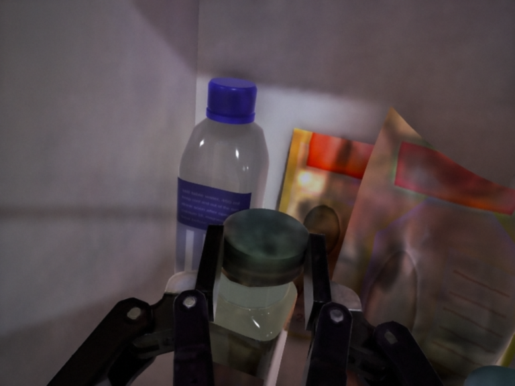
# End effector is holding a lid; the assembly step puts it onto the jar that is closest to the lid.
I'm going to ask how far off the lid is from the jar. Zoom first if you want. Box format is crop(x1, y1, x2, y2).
crop(170, 170, 360, 360)
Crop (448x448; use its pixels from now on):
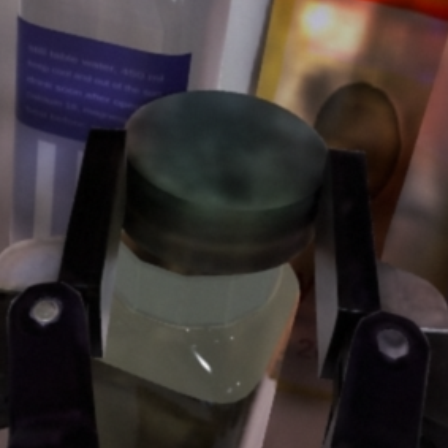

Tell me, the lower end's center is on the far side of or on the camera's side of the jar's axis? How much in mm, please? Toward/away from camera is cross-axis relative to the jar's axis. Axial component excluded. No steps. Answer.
Far side, 3.3 mm

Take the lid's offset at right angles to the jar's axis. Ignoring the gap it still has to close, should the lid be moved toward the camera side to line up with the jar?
Yes

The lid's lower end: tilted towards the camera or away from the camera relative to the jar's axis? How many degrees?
0°

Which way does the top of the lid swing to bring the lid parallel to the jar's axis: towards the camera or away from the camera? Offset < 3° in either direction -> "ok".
ok

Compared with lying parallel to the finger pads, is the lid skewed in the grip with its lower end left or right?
Left

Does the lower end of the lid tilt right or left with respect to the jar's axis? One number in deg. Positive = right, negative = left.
-1
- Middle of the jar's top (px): (195,218)
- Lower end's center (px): (215,203)
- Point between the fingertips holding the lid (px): (223,170)
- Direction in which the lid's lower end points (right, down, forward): [-0.13, 0.88, 0.45]
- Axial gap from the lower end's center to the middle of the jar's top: 2.1 mm
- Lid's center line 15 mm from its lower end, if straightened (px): (223,145)
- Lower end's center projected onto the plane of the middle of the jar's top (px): (214,211)
